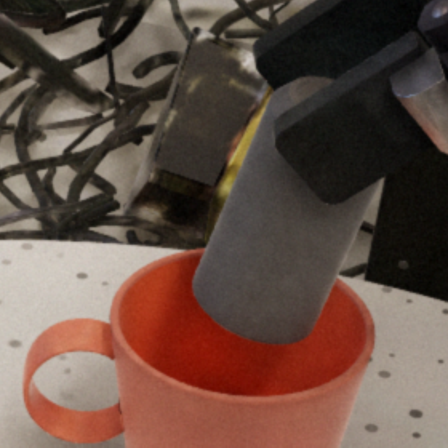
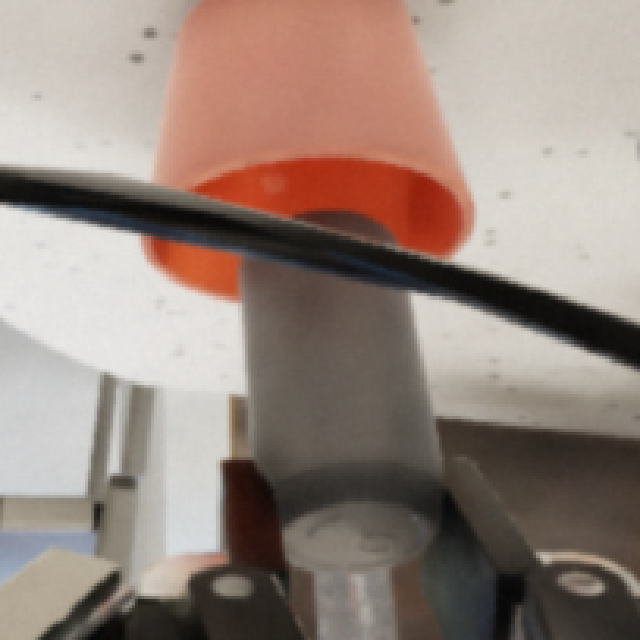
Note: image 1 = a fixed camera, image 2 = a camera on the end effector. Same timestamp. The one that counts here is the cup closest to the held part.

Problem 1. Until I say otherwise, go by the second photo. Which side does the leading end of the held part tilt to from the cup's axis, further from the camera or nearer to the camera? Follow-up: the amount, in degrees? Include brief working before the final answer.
If it were straight, the held part would be seen about 64° from end-on
It's seen about 49° from end-on
Its rear end leans 64 - 49 = 15° nearer to the camera, so its leading end points further from the camera
=> 15 degrees further

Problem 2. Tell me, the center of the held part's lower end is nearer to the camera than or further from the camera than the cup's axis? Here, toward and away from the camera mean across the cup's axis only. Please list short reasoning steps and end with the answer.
The second photo: leading end at (319, 259), cup at (305, 240)
The first photo: leading end at (250, 309), cup at (242, 320)
Let g be the gap along the axis, d the offset away from the second photo's camera, and s the offset to the right in the second photo
s ≈ 2.1 mm
In the second photo it looks 3.4 mm out along the axis: 0.89 g + 0.46 d = 3.4
In the first photo it looks 1.4 mm across the axis (right is positive): -0.95 d + 0.31 s = 1.4
Solving: g = 4.2 mm, d = -0.8 mm
=> Nearer

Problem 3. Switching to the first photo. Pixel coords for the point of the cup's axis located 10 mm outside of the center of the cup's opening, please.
(246, 282)

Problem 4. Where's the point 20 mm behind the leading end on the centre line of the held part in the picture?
(283, 235)

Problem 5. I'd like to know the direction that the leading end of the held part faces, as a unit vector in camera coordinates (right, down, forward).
[-0.33, 0.81, 0.48]

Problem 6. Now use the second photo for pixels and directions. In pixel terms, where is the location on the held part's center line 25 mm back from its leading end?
(334, 378)

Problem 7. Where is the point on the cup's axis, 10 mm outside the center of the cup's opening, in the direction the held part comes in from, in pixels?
(308, 293)

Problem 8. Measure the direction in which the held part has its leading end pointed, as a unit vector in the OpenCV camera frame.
[-0.01, -0.80, 0.60]

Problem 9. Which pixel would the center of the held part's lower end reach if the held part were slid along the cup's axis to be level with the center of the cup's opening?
(317, 237)

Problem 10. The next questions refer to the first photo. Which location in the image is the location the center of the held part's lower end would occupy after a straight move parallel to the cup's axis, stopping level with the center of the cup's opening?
(248, 325)

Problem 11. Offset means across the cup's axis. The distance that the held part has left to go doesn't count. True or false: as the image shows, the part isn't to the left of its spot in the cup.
True

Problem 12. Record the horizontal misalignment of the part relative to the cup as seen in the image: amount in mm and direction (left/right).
1.4 mm right
